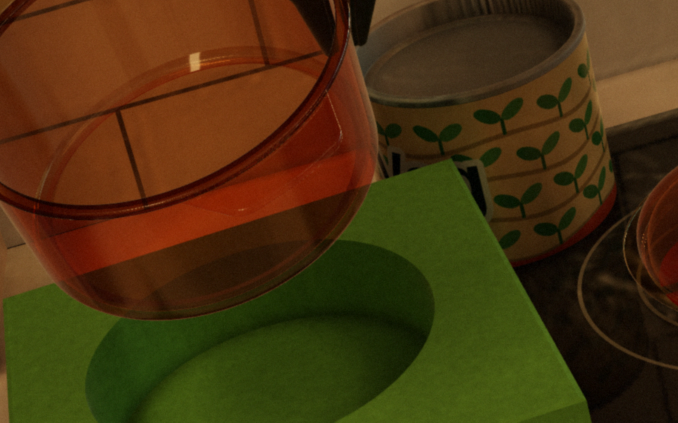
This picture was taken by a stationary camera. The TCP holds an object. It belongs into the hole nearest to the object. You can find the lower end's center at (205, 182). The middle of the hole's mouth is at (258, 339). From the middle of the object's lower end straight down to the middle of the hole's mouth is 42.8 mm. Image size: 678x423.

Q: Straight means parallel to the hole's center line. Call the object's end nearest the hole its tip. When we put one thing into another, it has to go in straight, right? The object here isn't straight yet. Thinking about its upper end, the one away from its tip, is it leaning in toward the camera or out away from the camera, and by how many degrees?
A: In toward the camera, 16 degrees.
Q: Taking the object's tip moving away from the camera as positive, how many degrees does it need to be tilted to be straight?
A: -16°
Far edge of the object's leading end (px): (166, 75)
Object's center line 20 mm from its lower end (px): (175, 119)
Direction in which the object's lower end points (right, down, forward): [0.27, 0.67, 0.70]
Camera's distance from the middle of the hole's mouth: 42.7 cm
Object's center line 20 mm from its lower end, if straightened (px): (179, 103)
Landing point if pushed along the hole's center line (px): (256, 339)
